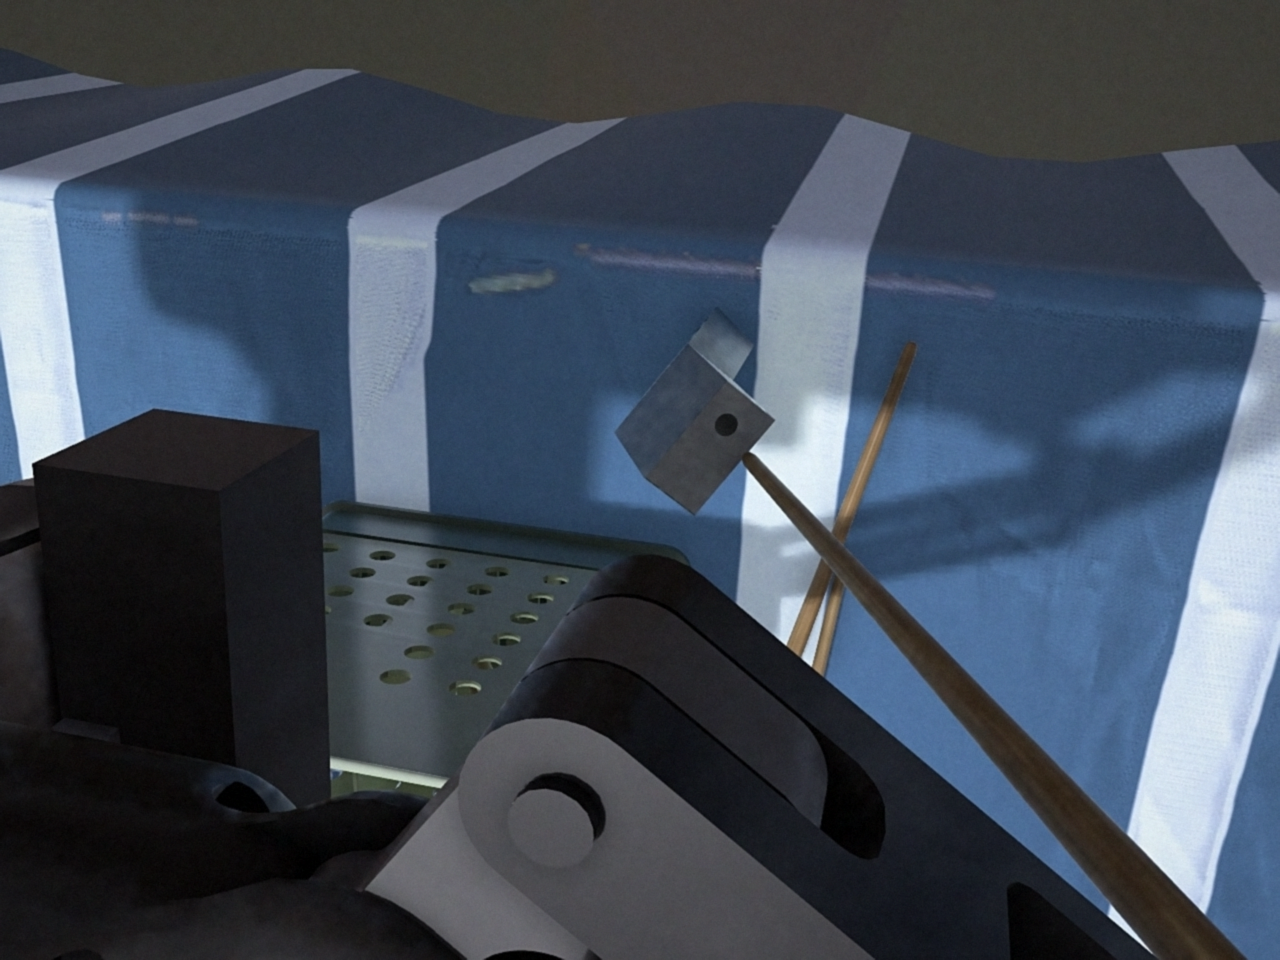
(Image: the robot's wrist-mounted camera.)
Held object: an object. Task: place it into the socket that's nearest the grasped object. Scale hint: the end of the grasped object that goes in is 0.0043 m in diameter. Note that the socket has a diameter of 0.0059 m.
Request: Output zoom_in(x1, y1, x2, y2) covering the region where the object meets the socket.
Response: zoom_in(680, 390, 820, 530)
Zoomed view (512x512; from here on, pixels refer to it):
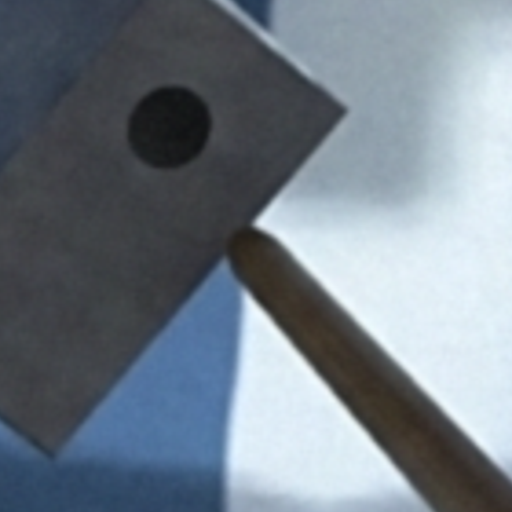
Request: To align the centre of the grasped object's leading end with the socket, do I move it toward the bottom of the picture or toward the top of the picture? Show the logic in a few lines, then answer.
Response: Leading end at (243, 244), socket at (169, 127)
Gap along the axis ≈ 1.5 mm
Pushed straight in, it lands at (237, 237)
Its miss has a component of 114.6 px toward the bottom of the picture
Scale that way ≈ 14.02 px/mm
Offset = 114.6 / 14.02 = 8.2 mm
Answer: Up
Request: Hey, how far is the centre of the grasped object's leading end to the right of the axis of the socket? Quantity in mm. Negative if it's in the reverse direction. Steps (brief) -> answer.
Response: Leading end at (243, 244), socket at (169, 127)
Gap along the axis ≈ 1.5 mm
Pushed straight in, it lands at (237, 237)
Its miss has a component of 71.3 px to the right
Scale that way ≈ 14.21 px/mm
Offset = 71.3 / 14.21 = 5.0 mm
Answer: 5.0
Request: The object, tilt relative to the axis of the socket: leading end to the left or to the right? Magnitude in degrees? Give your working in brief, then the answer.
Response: Leading end at (243, 244)
30 mm back along its center line: (387, 402)
If it were straight, that would be at (388, 400)
The difference has a component of 0.7 px to the left
At about 15.44 px/mm, that's 0.7 / 15.44 = 0.0 mm
Its rear end leans asin(0.0 / 30) = 0° that way
Answer: 0°
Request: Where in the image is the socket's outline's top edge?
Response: (170, 85)
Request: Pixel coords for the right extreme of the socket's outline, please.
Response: (211, 124)
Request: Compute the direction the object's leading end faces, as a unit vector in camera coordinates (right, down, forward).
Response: [-0.22, -0.34, 0.91]
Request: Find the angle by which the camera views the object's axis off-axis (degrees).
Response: 26
